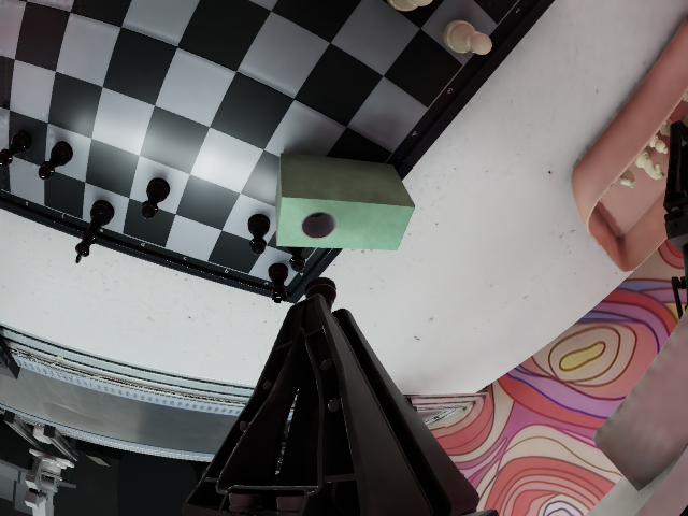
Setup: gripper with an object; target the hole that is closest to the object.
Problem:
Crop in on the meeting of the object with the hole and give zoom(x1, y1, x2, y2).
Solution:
zoom(240, 200, 380, 340)
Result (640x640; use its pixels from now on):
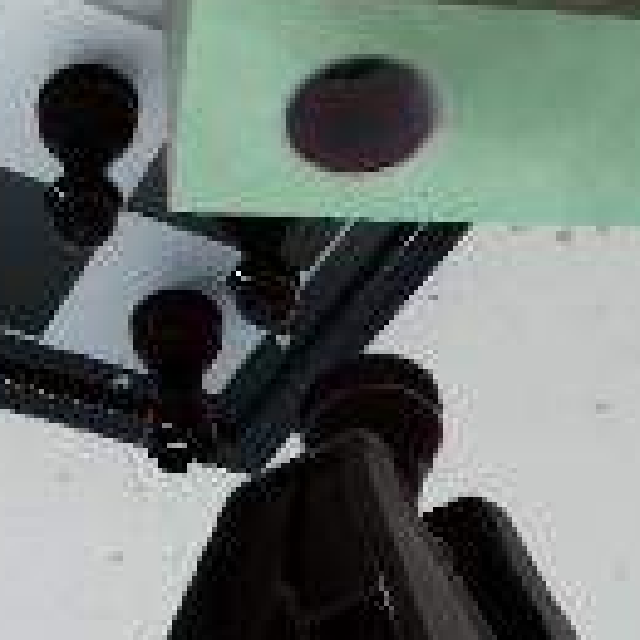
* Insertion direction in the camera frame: [-0.16, -0.71, 0.68]
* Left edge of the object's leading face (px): (293, 413)
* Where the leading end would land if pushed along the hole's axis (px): (336, 201)
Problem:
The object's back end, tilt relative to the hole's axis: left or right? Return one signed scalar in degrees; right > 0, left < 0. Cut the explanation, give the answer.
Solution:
1
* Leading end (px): (366, 400)
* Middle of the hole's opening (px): (360, 118)
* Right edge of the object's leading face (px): (438, 387)
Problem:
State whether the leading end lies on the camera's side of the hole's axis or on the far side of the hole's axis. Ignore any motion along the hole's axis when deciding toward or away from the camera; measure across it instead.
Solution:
Far side
